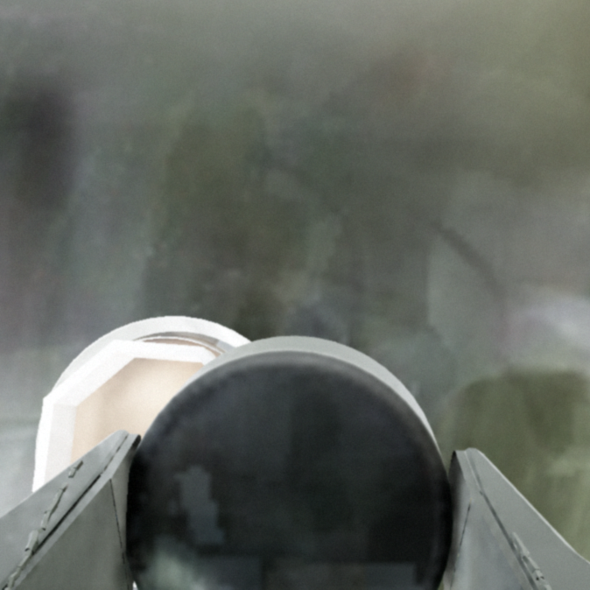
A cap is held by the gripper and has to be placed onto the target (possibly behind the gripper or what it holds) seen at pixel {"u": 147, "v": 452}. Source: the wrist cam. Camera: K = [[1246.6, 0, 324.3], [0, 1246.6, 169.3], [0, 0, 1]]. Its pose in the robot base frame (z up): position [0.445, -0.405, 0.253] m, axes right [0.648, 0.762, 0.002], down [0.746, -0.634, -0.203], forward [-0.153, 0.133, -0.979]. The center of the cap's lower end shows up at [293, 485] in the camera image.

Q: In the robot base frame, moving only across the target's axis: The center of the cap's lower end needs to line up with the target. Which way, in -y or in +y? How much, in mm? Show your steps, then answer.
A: Move right ≈ -19.7 mm, along [0.65, 0.76, 0.00]
Move down in the image ≈ -3.8 mm, along [0.76, -0.65, 0.00]
y: -19.7 × 0.76 + -3.8 × -0.65 = -12.5 mm
=> -y, 12.5 mm
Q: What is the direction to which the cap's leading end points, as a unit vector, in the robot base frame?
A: [-0.11, 0.11, -0.99]
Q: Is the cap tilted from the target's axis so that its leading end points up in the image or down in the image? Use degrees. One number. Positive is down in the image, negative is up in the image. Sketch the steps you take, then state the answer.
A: Leading end at [293, 485]
10 mm back along its center line: [290, 502]
If it were straight, that would be at [291, 489]
The difference has a component of 13.4 px down in the image
At about 8.95 px/mm, that's 13.4 / 8.95 = 1.5 mm
Its tail end leans asin(1.5 / 10) = 9° that way, so its leading end points up in the image
=> -9
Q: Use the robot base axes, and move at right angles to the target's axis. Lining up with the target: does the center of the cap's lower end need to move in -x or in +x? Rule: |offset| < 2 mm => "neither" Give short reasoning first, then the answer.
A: Move right ≈ -19.7 mm, along [0.65, 0.76, 0.00]
Move down in the image ≈ -3.8 mm, along [0.76, -0.65, 0.00]
x: -19.7 × 0.65 + -3.8 × 0.76 = -15.7 mm
=> -x
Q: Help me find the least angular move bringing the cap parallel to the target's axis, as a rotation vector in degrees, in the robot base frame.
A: [-6, -6, 0]
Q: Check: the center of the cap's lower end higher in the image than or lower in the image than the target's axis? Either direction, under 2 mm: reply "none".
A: lower
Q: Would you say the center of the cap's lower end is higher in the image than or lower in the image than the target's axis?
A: lower
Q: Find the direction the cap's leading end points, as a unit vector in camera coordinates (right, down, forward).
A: [0.01, 0.05, 1.00]
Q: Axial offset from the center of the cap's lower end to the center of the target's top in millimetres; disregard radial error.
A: Hard to tell from nearly end-on: about 1 to 19 mm. A side view would settle it.
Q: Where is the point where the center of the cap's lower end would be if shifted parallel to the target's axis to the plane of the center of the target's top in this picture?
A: [295, 481]
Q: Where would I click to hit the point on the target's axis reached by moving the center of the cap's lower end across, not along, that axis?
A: [134, 453]
